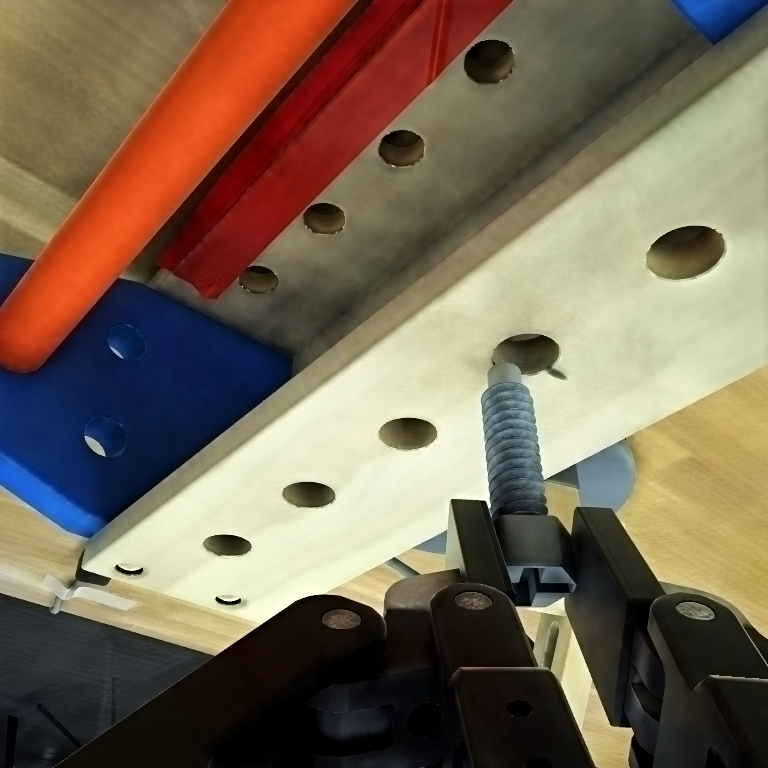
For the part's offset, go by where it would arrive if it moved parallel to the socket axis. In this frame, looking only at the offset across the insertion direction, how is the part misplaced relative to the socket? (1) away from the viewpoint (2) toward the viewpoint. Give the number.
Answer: 1
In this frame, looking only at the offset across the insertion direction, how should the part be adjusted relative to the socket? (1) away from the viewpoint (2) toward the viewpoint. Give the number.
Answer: 2
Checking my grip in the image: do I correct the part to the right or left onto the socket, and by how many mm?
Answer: Right, 5 mm
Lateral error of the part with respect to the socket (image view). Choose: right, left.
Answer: Left
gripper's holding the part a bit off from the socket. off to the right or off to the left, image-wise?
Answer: to the left
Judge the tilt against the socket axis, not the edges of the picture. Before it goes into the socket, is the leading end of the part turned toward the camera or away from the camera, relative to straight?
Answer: away
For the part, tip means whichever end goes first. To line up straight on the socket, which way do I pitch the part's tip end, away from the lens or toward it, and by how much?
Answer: Toward the lens, 2°
